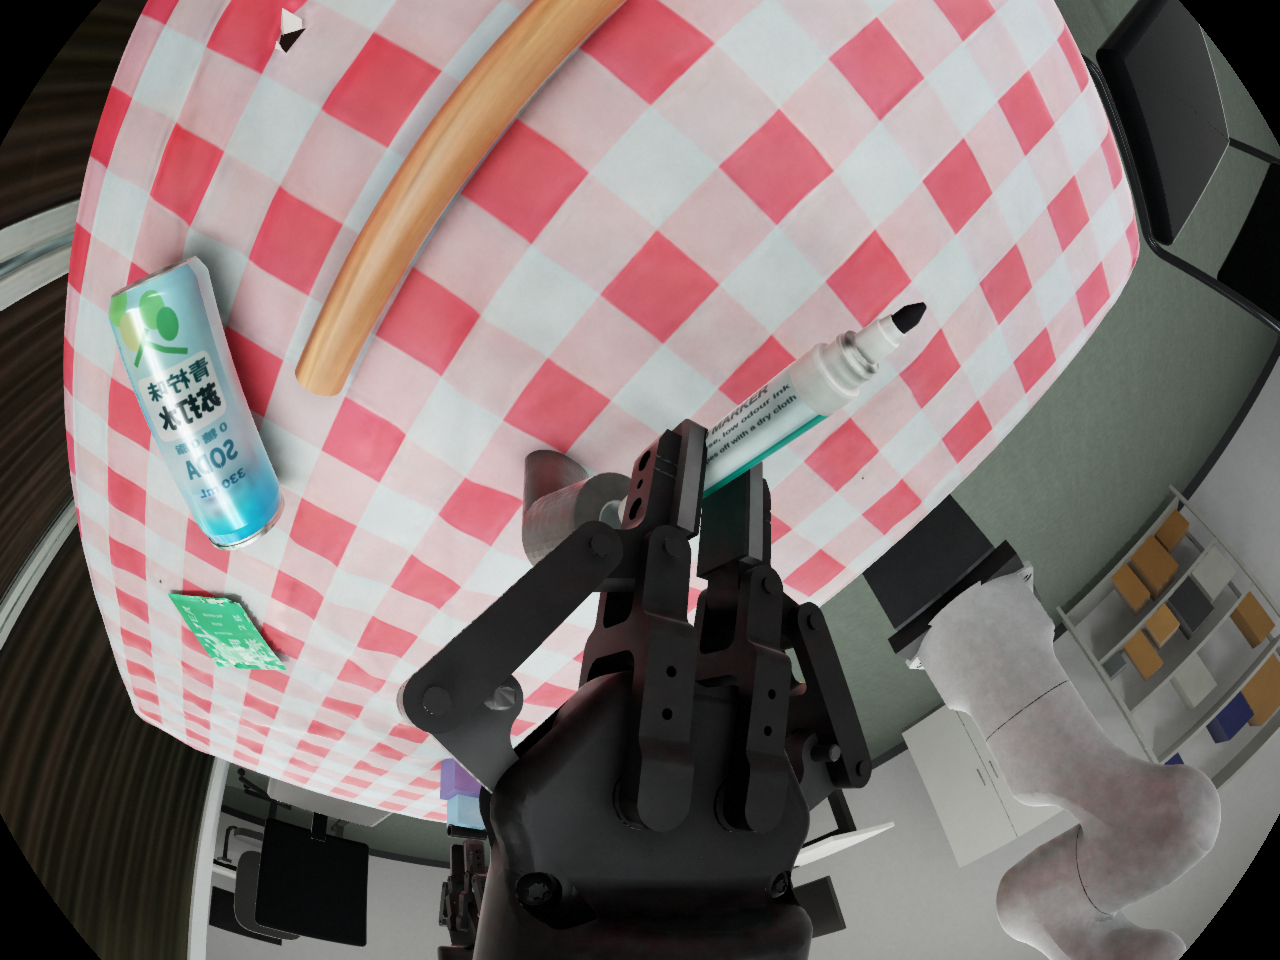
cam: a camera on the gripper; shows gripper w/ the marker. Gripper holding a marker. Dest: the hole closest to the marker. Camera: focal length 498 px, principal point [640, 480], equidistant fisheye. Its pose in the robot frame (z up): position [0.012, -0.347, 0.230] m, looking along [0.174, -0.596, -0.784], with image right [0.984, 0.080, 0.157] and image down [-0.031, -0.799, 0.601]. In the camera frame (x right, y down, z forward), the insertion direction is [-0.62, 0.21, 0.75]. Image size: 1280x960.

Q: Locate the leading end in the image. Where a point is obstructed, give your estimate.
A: [635, 516]
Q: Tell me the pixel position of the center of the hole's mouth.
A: [618, 523]
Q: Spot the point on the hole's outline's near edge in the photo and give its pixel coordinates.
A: [601, 527]
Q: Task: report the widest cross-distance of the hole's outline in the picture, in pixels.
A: 42 px
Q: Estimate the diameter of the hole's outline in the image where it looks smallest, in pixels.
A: 34 px
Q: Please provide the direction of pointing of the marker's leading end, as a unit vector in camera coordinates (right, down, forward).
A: [-0.49, 0.40, 0.77]
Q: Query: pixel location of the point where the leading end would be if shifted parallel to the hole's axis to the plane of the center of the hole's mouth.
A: [609, 522]
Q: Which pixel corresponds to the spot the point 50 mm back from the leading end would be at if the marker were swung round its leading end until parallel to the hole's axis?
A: [736, 490]
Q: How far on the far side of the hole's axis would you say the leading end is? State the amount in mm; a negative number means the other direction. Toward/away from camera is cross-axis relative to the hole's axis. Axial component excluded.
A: -4.3
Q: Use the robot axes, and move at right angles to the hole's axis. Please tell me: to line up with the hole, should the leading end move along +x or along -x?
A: +x
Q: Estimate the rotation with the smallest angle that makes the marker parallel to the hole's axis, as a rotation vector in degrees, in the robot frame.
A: [10, 1, -9]
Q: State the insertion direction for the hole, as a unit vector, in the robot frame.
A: [-0.49, -0.67, -0.56]
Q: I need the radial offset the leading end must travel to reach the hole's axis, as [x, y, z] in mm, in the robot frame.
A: [3.8, -1.7, -1.3]
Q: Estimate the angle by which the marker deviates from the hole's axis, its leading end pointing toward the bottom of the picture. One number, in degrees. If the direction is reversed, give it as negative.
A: 12
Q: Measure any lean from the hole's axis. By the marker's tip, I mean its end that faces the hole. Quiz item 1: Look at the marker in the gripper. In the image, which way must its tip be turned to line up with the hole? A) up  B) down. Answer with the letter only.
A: A
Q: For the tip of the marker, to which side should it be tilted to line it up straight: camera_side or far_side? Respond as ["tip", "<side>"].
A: ["tip", "camera_side"]
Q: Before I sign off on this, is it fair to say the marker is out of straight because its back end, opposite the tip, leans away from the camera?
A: No
